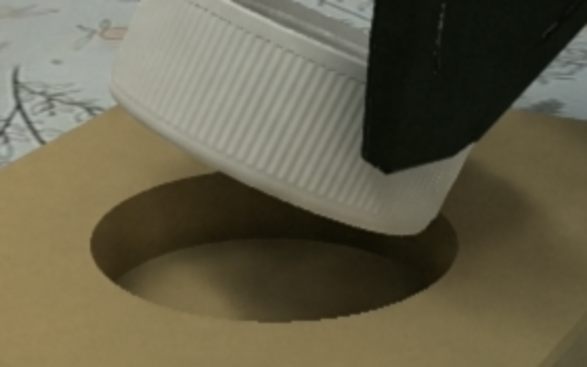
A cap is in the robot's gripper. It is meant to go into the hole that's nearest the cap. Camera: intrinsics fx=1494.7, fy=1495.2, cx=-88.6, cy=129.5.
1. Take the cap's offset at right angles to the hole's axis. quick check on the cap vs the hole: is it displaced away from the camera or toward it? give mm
away from the camera, 2.9 mm
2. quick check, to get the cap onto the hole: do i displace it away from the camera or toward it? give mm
toward the camera, 2.9 mm
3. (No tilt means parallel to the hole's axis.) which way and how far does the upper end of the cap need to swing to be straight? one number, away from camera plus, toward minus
-11°
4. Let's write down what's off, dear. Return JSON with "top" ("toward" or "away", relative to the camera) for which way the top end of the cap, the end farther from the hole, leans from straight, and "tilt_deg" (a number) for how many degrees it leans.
{"top": "away", "tilt_deg": 11}
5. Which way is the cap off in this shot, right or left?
It's off to the left.
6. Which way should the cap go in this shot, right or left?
It should go right.
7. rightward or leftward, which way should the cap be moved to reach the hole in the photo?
rightward
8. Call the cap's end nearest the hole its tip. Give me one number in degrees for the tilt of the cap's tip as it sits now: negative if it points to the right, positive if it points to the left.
+26°
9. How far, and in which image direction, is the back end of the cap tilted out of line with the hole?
26° to the right
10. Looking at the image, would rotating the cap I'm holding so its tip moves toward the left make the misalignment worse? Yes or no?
Yes
